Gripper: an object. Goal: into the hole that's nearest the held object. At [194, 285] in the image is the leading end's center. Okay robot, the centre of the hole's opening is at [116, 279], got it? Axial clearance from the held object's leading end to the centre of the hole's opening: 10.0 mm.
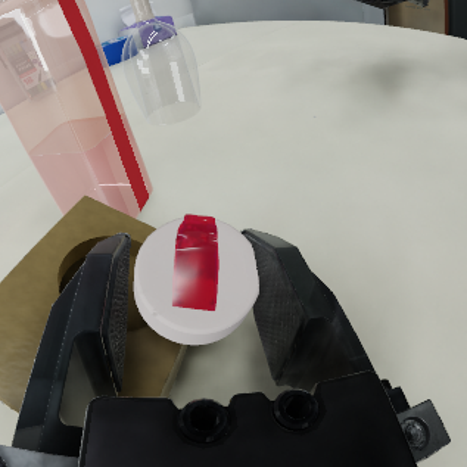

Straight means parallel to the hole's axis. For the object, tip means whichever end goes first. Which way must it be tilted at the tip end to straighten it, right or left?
left
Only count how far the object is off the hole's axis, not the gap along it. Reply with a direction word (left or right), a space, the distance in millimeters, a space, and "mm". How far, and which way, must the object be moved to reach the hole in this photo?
left 26.1 mm
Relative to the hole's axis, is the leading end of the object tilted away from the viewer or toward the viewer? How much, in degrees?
away, 17°
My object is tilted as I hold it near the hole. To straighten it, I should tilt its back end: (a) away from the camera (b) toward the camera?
a
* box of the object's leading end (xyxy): [134, 233, 252, 345]
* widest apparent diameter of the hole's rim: 116 px
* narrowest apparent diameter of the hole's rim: 95 px
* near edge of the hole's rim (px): [93, 327]
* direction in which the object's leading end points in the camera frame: [-0.01, 0.54, 0.84]
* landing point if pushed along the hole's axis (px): [186, 300]
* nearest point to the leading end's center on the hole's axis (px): [119, 262]
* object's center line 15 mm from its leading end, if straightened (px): [209, 258]
